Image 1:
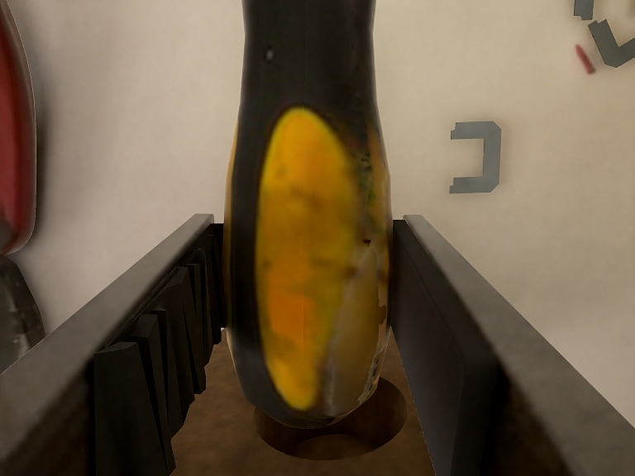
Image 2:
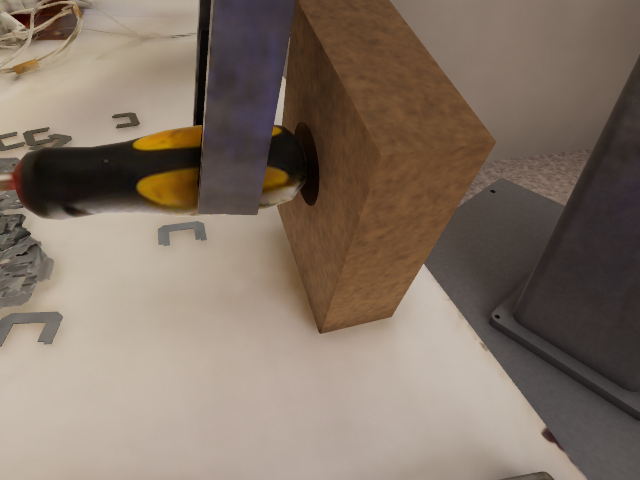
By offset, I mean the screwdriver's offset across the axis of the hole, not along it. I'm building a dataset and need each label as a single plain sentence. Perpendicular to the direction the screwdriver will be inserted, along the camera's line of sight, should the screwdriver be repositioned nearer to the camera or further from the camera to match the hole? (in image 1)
It should be repositioned further from the camera.

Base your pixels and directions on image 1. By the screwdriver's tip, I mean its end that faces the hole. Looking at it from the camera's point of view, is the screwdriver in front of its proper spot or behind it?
front

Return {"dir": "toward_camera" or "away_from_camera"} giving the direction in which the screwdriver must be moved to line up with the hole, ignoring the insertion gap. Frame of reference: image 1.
{"dir": "away_from_camera"}

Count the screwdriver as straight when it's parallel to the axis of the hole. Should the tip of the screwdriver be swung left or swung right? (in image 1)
It should be swung right.

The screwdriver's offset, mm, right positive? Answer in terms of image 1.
-4.8 mm

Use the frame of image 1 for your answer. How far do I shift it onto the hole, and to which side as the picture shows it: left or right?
4.8 mm to the right

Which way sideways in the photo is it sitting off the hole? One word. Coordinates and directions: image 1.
left
